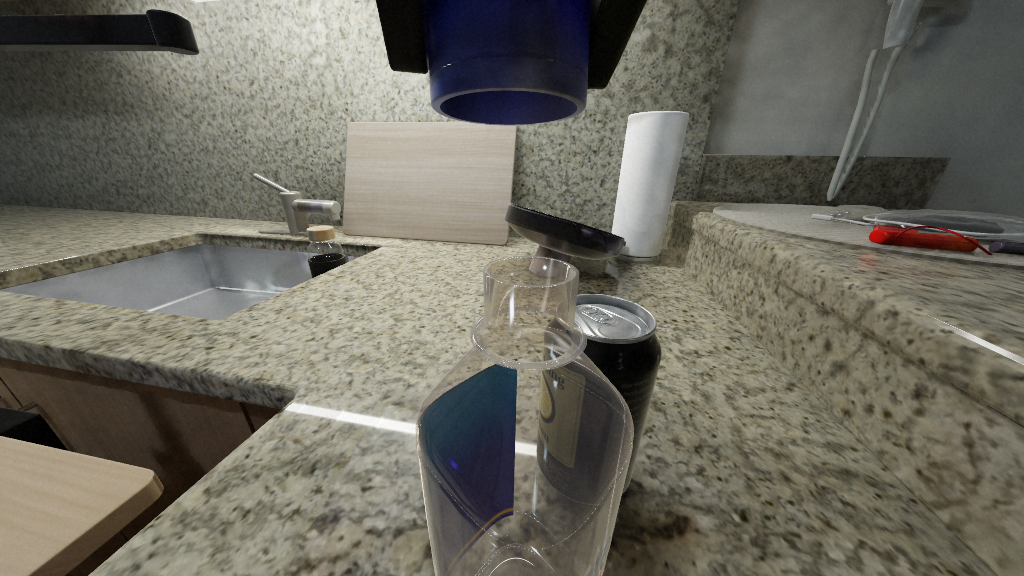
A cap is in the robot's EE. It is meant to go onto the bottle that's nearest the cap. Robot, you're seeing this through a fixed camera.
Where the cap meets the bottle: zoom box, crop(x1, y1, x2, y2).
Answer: crop(290, 0, 790, 500)
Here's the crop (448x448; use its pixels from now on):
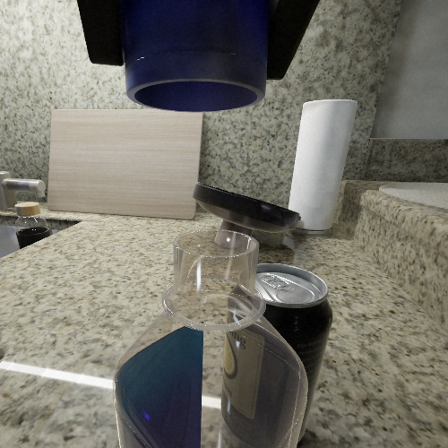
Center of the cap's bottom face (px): (196, 99)
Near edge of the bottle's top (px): (217, 258)
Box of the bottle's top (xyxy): [172, 229, 259, 258]
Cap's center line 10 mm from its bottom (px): (196, 47)
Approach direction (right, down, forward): [-0.02, 0.92, 0.39]
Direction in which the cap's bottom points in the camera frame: [0.00, 0.95, 0.30]
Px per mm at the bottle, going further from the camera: 1.1
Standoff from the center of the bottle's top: 36 mm
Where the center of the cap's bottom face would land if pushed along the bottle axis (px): (194, 247)
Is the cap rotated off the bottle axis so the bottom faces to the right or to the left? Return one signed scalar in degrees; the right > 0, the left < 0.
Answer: 1
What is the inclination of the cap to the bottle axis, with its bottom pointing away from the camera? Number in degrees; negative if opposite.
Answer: -5
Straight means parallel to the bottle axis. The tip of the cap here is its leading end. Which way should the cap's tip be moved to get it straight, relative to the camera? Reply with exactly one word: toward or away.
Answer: away
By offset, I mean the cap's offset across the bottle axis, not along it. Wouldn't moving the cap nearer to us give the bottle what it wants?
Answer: No
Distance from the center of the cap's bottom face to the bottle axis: 8 mm
